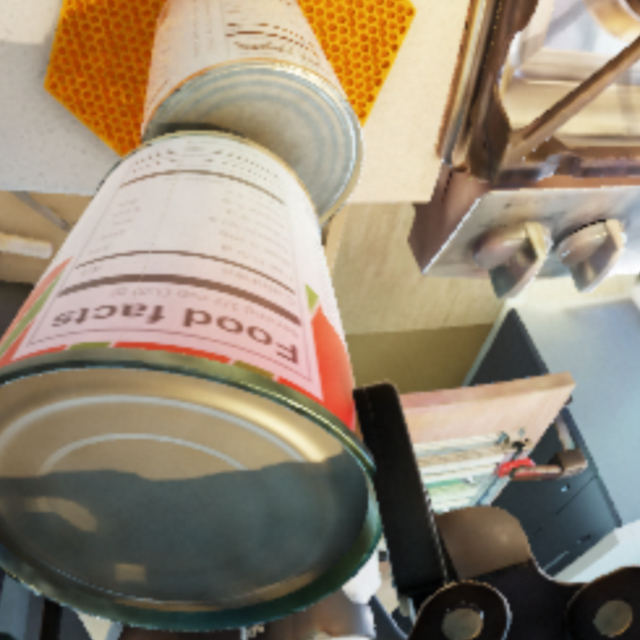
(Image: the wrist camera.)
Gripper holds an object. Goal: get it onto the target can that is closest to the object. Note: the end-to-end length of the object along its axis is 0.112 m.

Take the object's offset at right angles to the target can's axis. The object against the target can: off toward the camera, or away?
away
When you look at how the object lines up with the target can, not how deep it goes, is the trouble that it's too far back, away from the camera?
Yes
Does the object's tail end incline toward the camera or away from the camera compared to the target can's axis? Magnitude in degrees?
Toward, 15°
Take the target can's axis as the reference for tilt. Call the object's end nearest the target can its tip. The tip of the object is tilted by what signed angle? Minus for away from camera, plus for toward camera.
-15°
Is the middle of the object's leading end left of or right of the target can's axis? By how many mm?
Left, 18.5 mm
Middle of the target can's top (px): (253, 166)
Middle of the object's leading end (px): (202, 243)
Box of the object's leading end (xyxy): [88, 130, 320, 338]
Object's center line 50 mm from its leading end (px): (187, 330)
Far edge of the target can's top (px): (258, 252)
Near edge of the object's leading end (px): (192, 130)
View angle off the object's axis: 26°
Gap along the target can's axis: 12.9 mm
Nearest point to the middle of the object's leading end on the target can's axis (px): (257, 190)
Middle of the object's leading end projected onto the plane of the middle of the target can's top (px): (201, 218)
